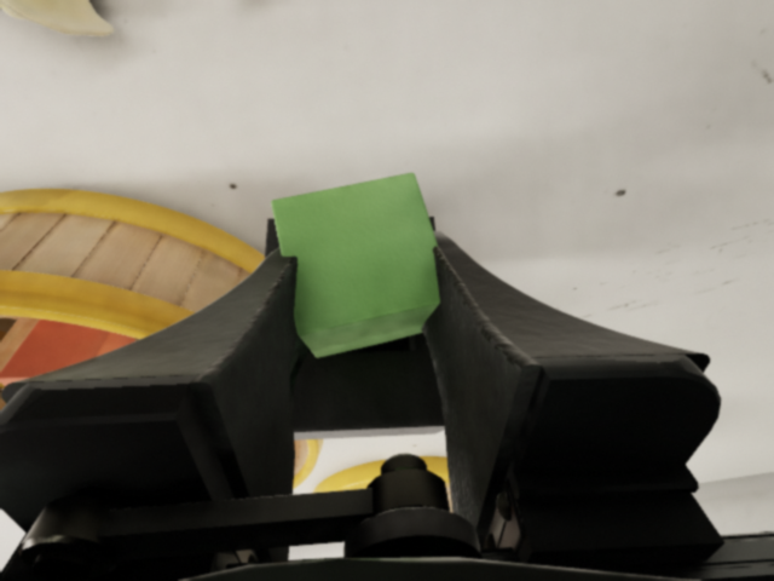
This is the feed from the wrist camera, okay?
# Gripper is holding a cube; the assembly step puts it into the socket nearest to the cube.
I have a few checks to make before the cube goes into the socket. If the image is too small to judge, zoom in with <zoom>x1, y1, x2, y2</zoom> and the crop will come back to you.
<zoom>230, 170, 510, 450</zoom>
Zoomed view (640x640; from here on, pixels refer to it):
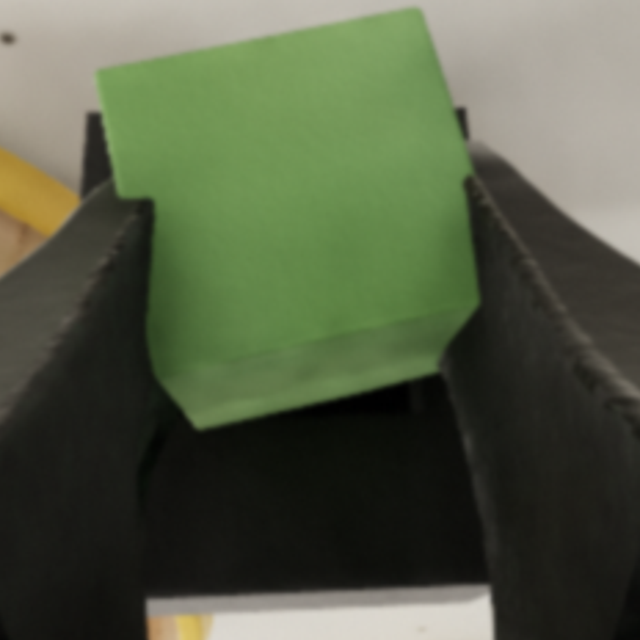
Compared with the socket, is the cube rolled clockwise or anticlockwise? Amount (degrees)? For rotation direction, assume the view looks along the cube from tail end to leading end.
13 deg anticlockwise
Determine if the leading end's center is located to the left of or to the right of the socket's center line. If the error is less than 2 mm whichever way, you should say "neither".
Right
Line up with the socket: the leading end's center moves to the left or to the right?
Left
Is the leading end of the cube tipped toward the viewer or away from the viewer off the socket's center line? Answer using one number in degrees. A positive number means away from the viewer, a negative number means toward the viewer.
6
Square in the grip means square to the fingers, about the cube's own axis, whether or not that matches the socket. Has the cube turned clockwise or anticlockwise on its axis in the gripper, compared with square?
Anticlockwise
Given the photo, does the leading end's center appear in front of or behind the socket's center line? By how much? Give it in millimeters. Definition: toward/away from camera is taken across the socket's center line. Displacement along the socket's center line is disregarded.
0.4 mm in front
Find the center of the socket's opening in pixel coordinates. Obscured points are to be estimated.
[274, 283]
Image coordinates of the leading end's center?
[298, 278]
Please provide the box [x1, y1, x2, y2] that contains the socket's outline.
[125, 163, 424, 421]
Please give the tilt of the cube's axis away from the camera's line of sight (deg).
17
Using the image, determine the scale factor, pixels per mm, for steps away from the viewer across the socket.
6.8
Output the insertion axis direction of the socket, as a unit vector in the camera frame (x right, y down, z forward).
[-0.05, 0.39, 0.92]
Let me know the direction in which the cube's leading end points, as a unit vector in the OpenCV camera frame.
[-0.04, 0.30, 0.95]
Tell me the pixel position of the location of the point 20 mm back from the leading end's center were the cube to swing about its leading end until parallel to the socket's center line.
[296, 211]
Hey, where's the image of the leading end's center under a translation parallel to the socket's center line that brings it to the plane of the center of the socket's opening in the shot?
[298, 284]
